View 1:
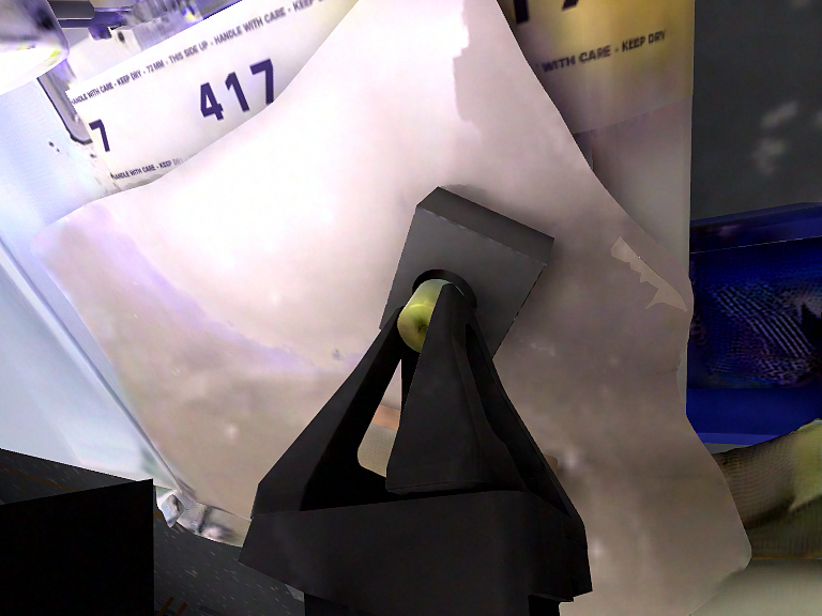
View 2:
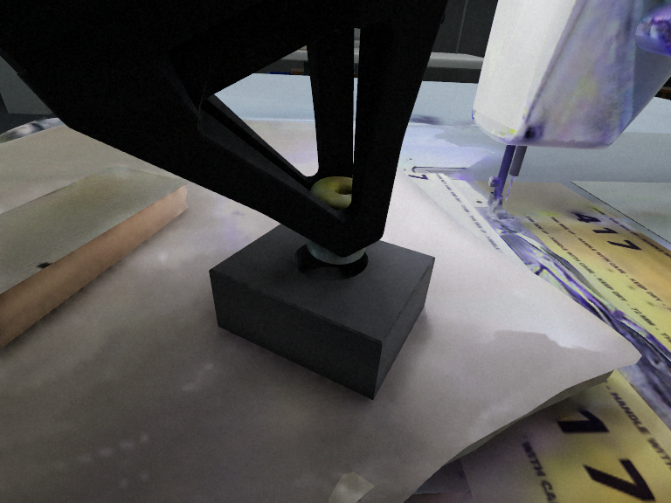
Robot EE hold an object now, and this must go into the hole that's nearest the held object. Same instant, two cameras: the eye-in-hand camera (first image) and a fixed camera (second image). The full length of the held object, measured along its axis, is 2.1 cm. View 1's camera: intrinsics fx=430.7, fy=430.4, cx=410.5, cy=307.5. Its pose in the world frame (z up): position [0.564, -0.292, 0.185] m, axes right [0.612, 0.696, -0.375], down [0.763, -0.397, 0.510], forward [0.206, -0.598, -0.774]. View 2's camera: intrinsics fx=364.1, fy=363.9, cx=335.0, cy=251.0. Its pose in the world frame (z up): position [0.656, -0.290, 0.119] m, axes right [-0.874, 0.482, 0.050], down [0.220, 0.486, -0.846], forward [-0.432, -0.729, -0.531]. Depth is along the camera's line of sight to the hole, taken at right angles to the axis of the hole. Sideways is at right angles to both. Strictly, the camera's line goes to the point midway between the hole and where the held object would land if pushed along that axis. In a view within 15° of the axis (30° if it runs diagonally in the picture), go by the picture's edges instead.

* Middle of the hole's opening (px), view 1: (443, 299)
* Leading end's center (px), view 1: (440, 303)
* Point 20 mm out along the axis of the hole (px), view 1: (425, 327)
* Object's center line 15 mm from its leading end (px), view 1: (429, 322)
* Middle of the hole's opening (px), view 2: (331, 258)
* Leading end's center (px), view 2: (336, 245)
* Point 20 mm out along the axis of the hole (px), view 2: (333, 205)
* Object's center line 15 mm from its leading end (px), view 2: (342, 206)
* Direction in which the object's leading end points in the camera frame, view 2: [-0.13, 0.79, 0.59]
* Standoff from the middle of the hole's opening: 5.5 mm
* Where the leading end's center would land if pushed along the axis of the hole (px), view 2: (335, 259)
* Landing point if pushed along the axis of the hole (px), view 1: (444, 295)
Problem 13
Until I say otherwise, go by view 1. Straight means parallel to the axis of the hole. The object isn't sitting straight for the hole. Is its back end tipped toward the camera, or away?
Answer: Toward
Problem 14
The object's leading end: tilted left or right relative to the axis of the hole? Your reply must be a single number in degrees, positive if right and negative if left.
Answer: -1
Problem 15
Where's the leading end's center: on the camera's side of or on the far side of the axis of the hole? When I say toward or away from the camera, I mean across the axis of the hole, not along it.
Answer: Camera's side
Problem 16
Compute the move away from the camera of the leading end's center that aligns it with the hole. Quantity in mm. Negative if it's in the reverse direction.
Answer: +1.6
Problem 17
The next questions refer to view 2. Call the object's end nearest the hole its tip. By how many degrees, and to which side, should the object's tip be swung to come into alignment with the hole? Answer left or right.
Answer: 5 degrees, right
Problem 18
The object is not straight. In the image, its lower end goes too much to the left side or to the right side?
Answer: left
